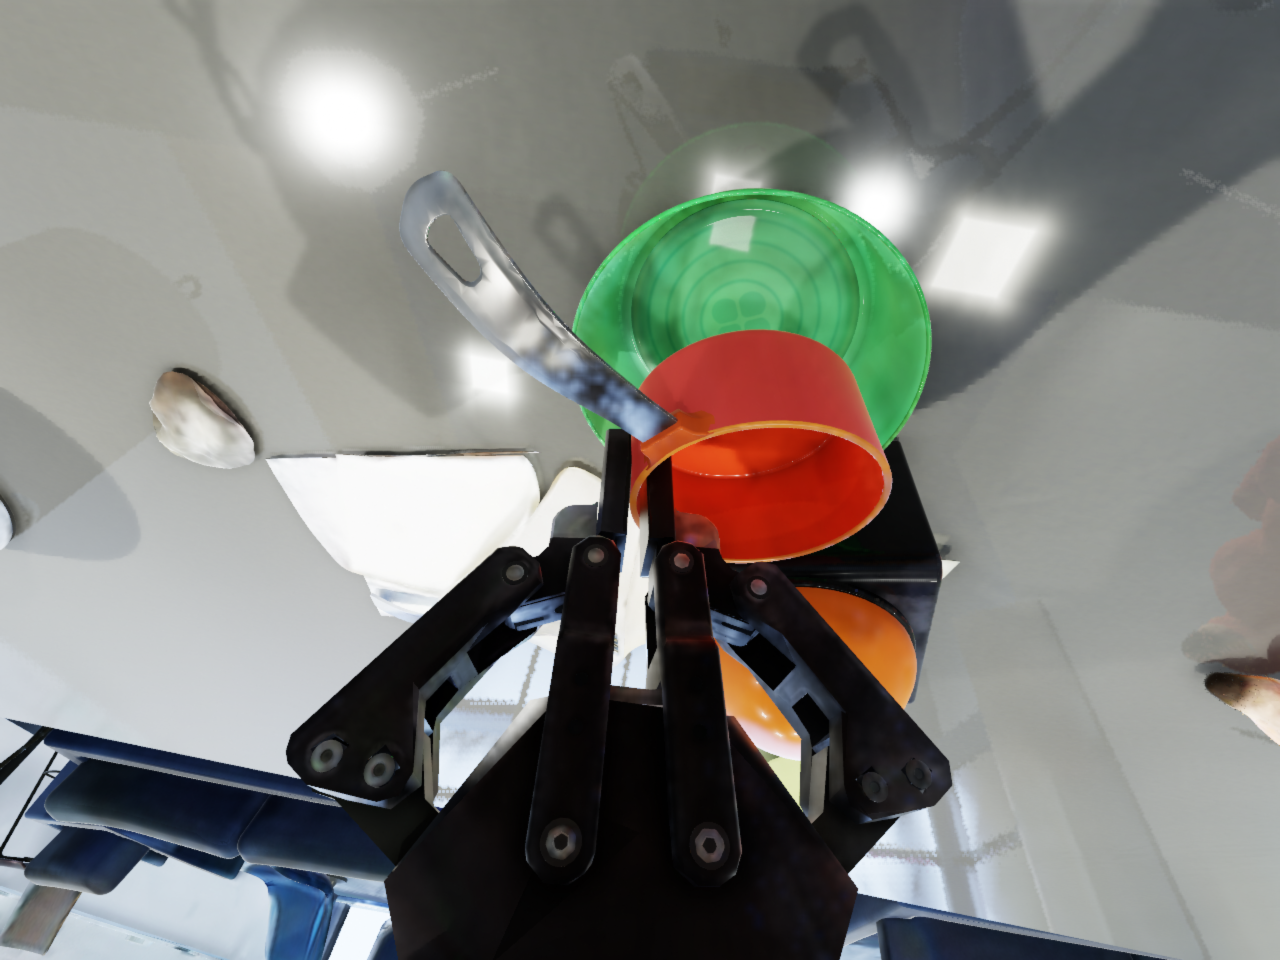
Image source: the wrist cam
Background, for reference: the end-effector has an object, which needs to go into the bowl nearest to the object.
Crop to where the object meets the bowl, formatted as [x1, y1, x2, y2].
[490, 30, 1060, 600]
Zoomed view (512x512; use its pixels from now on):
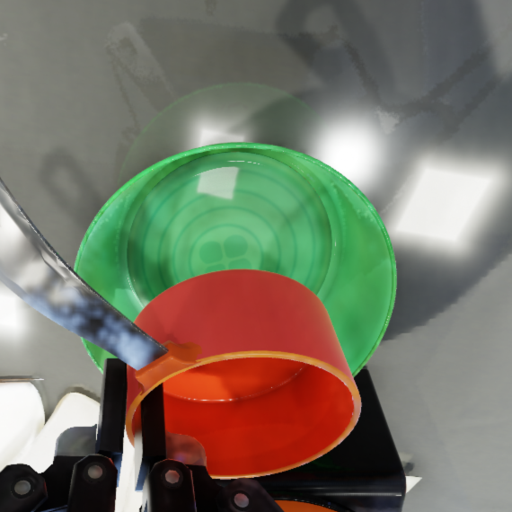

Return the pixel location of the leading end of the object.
(221,339)

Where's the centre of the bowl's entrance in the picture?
(223,314)

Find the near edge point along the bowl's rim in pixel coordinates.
(228,147)

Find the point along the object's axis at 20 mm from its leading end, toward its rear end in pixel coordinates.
(228,385)

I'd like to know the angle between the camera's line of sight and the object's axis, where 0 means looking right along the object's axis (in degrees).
50

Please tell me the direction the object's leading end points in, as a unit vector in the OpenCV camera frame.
[-0.02, -0.83, 0.55]

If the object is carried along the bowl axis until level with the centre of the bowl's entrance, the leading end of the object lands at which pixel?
(221,316)

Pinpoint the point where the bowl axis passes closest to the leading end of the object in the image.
(223,337)

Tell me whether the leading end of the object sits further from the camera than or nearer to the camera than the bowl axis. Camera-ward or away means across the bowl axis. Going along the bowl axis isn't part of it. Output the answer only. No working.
further

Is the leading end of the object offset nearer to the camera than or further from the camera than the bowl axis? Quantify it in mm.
1.0 mm further

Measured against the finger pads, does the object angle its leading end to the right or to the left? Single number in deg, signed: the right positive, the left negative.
-2

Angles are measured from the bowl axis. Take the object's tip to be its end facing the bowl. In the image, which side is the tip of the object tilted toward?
Left

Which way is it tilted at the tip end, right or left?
left

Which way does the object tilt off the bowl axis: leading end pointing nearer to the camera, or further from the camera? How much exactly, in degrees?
15 degrees nearer
